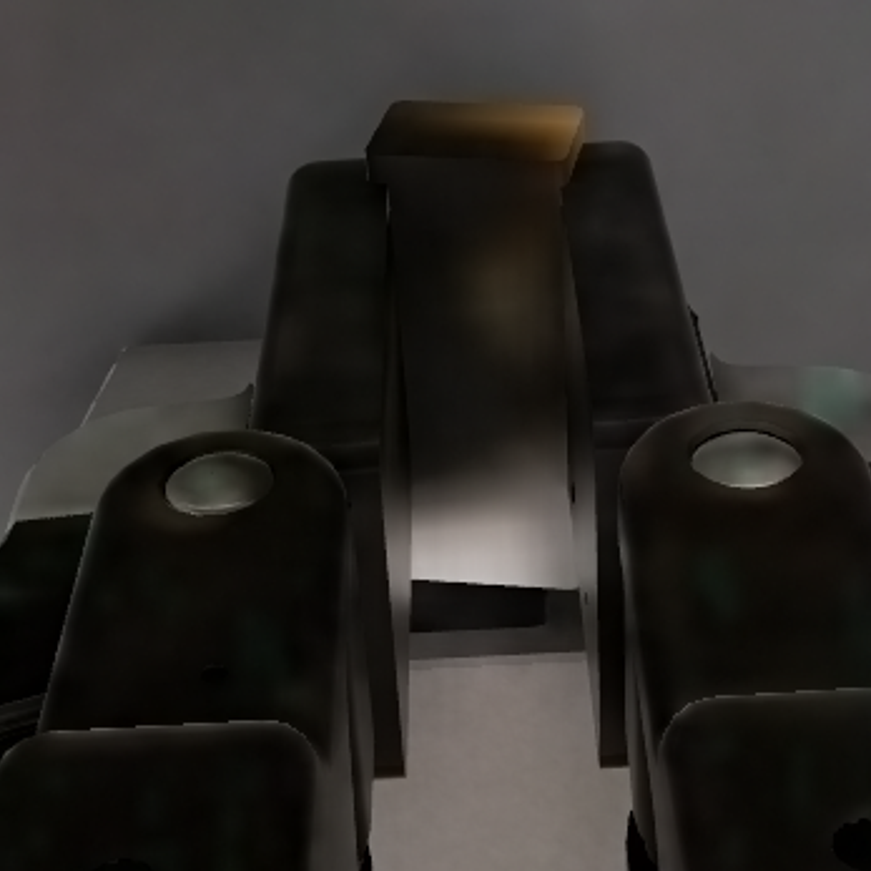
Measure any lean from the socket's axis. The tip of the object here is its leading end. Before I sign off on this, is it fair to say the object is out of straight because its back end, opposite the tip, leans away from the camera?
No

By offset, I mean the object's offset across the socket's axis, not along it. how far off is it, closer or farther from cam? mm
closer, 2.7 mm

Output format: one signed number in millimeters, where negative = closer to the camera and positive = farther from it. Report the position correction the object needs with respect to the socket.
2.7

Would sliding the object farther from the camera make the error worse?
No

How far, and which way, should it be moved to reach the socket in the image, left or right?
4.1 mm left

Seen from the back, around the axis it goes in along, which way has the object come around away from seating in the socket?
Clockwise

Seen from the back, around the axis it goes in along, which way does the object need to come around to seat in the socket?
Counterclockwise
